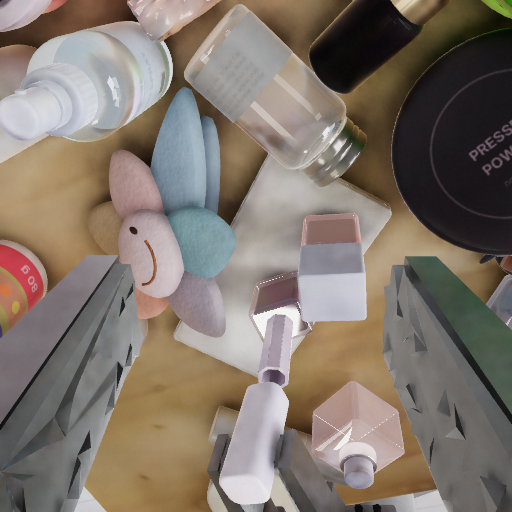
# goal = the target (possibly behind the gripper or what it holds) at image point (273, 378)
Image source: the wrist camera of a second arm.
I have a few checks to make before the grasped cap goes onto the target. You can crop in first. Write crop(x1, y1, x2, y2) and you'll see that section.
crop(190, 312, 390, 512)
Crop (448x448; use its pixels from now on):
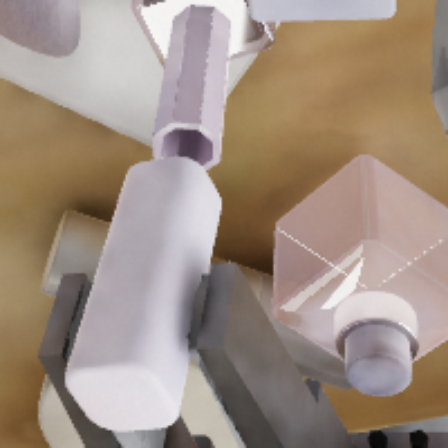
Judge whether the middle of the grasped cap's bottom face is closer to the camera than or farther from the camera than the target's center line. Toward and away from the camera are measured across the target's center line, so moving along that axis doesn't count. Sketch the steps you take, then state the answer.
Leading end at (174, 189), target at (186, 149)
Gap along the axis ≈ 15.3 mm
Pushed straight on, it lands at (182, 133)
Its miss has a component of 15.3 px closer to the camera
Scale that way ≈ 3.8 px/mm
Offset = 15.3 / 3.8 = 4.0 mm
Answer: Closer
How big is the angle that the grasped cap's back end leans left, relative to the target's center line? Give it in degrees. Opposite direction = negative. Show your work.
Leading end at (174, 189)
30 mm back along its center line: (139, 326)
If it were straight, that would be at (155, 322)
The difference has a component of 15.5 px left
At about 6.13 px/mm, that's 15.5 / 6.13 = 2.5 mm
Its back end leans asin(2.5 / 30) = 5° that way, so its leading end points right
Answer: 5
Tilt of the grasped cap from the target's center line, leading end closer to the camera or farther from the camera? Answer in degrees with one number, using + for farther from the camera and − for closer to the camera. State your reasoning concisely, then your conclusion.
If it were straight, the grasped cap would be seen about 45° from end-on
It's seen about 48° from end-on
Its back end leans 48 - 45 = 3° farther from the camera, so its leading end points closer to the camera
Answer: -3
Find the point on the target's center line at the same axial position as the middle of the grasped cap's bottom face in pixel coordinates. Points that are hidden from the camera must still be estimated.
(178, 205)
